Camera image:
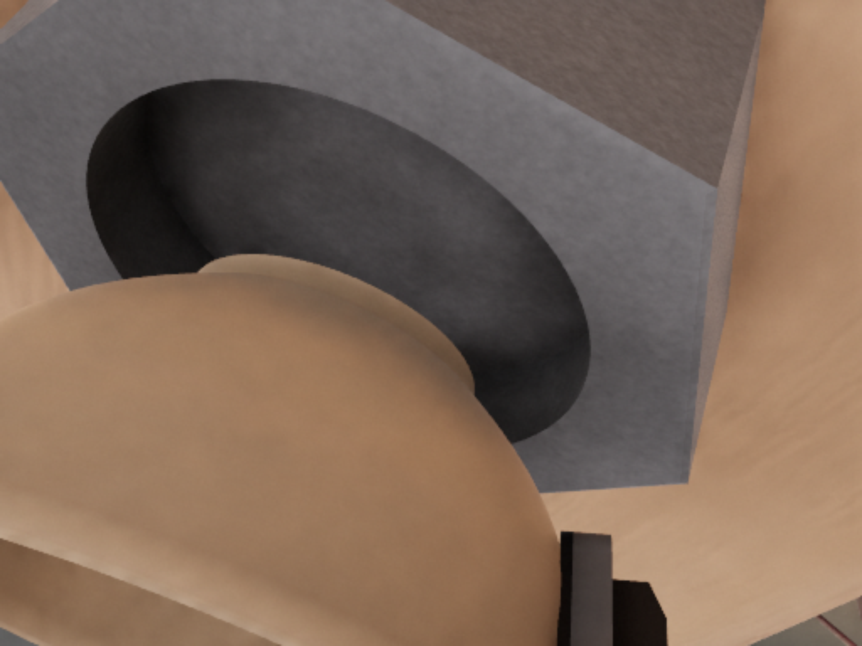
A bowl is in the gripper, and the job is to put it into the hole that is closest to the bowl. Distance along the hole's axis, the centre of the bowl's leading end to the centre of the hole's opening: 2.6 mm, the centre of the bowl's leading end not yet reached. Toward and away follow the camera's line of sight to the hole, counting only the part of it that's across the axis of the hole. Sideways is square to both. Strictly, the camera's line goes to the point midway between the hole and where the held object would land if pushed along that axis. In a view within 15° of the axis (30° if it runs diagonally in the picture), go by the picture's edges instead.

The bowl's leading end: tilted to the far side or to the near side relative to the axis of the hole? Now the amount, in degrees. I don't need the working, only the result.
5 deg to the near side
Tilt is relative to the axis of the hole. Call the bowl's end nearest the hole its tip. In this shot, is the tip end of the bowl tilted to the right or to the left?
It's tilted to the left.
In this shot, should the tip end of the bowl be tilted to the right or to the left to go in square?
It should be tilted to the right.
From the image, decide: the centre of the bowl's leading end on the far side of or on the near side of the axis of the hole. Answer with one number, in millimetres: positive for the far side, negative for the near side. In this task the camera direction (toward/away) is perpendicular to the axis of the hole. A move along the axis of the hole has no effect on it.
+8.9
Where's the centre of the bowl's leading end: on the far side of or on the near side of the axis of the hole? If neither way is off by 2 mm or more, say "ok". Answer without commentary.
far side
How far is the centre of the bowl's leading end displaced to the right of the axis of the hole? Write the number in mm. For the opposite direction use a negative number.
+3.9
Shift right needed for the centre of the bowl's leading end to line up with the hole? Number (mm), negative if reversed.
-3.9
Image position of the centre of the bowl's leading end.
(331, 348)
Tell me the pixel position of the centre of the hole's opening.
(329, 297)
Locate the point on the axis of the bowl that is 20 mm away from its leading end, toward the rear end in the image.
(282, 457)
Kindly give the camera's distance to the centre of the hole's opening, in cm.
15.6 cm
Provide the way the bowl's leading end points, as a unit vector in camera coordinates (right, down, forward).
[0.32, -0.82, 0.48]
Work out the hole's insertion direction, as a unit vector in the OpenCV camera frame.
[0.33, -0.75, 0.57]
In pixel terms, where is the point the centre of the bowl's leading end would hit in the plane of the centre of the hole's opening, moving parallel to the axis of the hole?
(337, 335)
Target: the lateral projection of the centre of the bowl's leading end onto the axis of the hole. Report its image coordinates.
(322, 310)
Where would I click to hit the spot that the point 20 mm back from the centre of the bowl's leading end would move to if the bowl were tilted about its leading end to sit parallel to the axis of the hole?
(279, 450)
